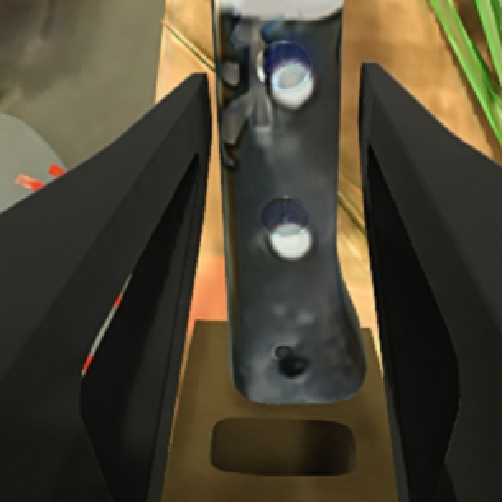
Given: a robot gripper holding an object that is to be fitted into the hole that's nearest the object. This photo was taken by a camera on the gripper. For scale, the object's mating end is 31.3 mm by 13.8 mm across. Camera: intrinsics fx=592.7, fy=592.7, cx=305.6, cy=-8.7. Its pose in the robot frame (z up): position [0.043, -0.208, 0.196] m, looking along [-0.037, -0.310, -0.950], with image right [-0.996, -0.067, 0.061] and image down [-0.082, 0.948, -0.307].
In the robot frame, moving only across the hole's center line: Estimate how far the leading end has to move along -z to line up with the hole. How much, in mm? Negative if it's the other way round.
-2

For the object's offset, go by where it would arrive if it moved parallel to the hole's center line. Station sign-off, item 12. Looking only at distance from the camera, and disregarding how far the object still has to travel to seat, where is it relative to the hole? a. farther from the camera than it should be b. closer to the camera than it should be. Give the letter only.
a

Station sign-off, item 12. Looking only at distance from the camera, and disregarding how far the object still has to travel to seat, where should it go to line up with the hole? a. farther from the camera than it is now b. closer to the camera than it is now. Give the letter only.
b

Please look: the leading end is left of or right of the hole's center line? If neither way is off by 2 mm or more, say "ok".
ok

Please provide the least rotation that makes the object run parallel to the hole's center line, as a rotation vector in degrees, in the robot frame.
[14, 0, 0]

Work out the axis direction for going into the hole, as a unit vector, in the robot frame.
[0.00, 0.92, -0.39]

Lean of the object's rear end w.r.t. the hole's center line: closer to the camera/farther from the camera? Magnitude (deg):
Closer, 14°
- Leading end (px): (289, 388)
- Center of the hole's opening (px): (283, 446)
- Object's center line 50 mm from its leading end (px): (311, 205)
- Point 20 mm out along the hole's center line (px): (291, 362)
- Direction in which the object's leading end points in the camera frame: [-0.10, 0.94, 0.33]
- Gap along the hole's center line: 12 mm
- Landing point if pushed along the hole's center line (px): (284, 438)
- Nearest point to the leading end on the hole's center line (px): (288, 394)
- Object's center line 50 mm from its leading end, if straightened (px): (308, 173)
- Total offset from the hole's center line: 2 mm
